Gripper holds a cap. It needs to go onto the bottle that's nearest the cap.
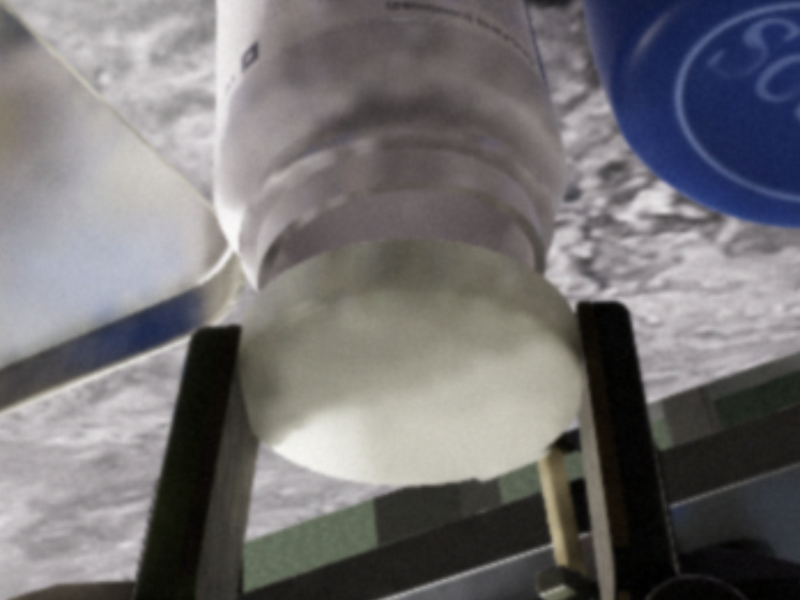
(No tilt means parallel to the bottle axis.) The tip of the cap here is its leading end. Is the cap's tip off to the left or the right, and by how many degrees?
The right, 5°
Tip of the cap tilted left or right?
Right
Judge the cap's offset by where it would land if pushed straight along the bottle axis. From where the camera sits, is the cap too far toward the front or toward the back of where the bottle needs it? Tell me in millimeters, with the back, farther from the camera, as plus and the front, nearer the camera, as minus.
+5 mm
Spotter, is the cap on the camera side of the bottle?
No
